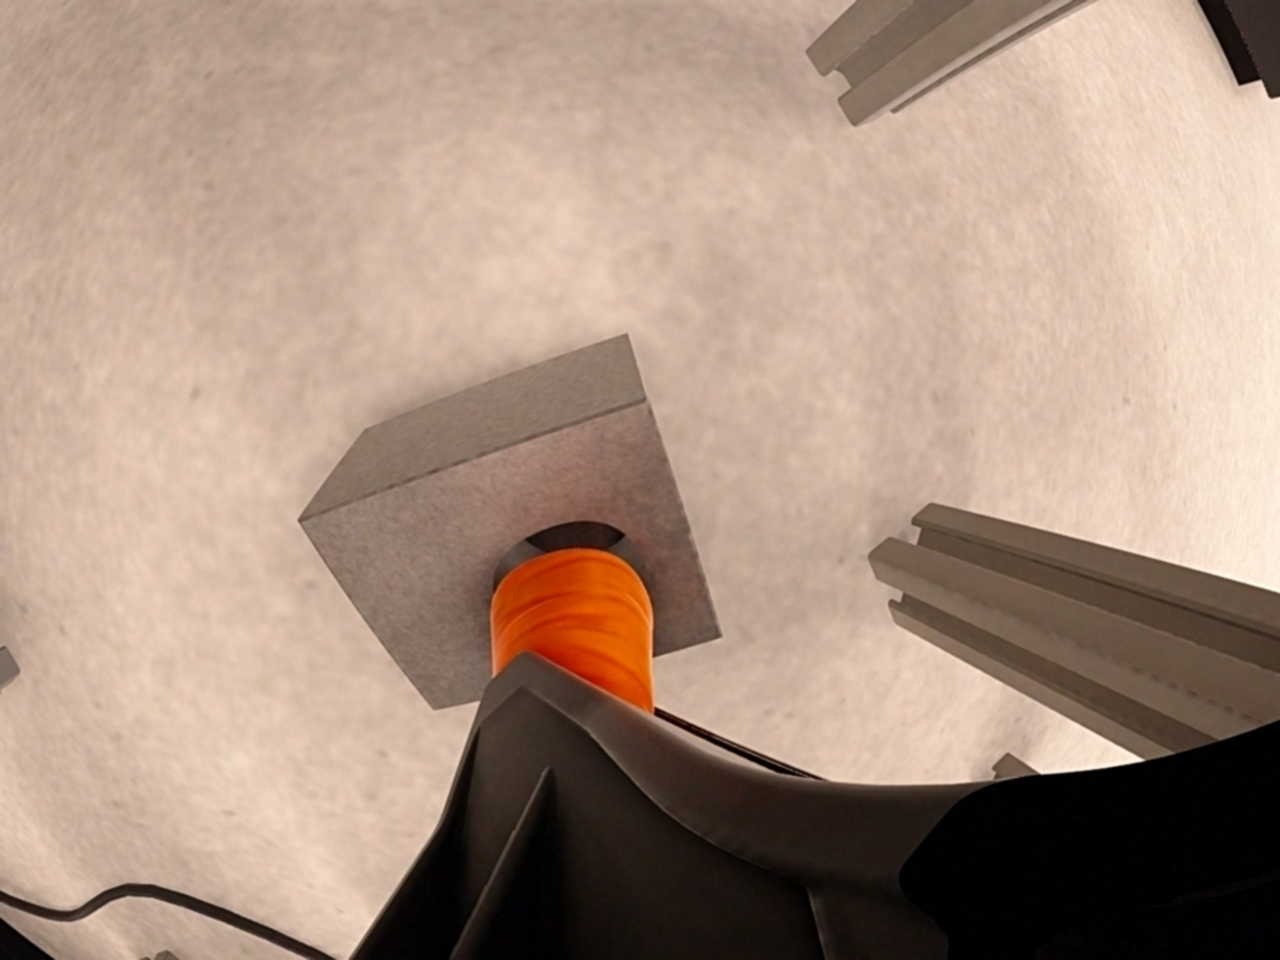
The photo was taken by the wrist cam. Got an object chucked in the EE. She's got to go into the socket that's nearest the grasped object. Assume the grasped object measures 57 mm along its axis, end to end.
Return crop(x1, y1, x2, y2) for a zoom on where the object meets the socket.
crop(410, 450, 690, 730)
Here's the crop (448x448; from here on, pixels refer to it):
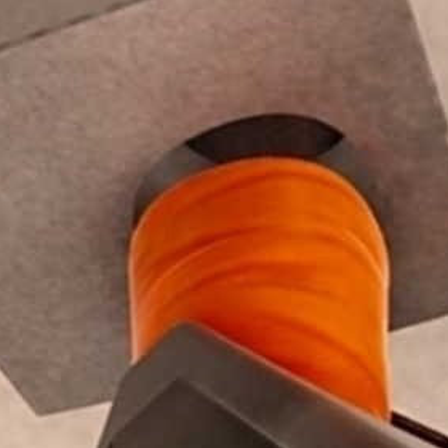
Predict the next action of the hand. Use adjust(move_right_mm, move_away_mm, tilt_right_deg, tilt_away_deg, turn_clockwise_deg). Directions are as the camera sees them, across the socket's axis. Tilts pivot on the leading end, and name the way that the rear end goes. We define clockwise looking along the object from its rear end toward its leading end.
adjust(0.0, -0.3, 1, -2, 0)
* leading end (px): x=258, y=251
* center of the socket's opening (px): x=258, y=220
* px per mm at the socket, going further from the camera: 6.1
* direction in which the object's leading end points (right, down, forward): [-0.07, -0.50, 0.86]
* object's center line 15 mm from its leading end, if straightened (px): x=258, y=339
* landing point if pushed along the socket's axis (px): x=258, y=222
